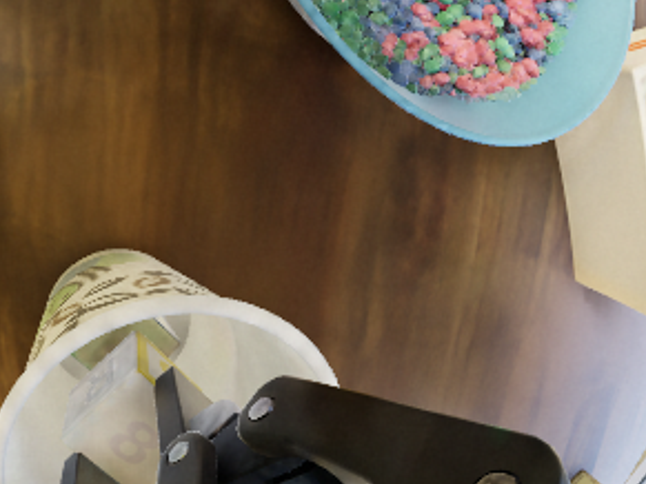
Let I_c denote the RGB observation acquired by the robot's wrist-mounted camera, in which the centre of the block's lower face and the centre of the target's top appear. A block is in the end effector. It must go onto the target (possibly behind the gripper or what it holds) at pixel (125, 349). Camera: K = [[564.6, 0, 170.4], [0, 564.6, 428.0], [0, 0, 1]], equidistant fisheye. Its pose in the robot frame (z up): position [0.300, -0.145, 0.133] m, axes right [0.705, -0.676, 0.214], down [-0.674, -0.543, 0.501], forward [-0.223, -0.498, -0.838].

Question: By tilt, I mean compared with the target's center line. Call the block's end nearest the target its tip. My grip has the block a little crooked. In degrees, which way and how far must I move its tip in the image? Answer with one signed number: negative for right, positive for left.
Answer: 9°
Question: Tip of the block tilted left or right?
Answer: Right
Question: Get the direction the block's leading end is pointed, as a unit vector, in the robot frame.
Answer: [0.12, -0.10, -0.99]
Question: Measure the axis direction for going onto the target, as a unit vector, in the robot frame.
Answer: [0.00, 0.00, -1.00]
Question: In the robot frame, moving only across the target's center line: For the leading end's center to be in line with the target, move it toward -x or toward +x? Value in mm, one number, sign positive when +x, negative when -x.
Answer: 1.2
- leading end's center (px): [136, 390]
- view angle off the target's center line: 24°
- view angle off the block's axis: 28°
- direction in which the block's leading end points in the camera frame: [-0.06, -0.52, 0.85]
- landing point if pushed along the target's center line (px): [121, 349]
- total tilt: 9°
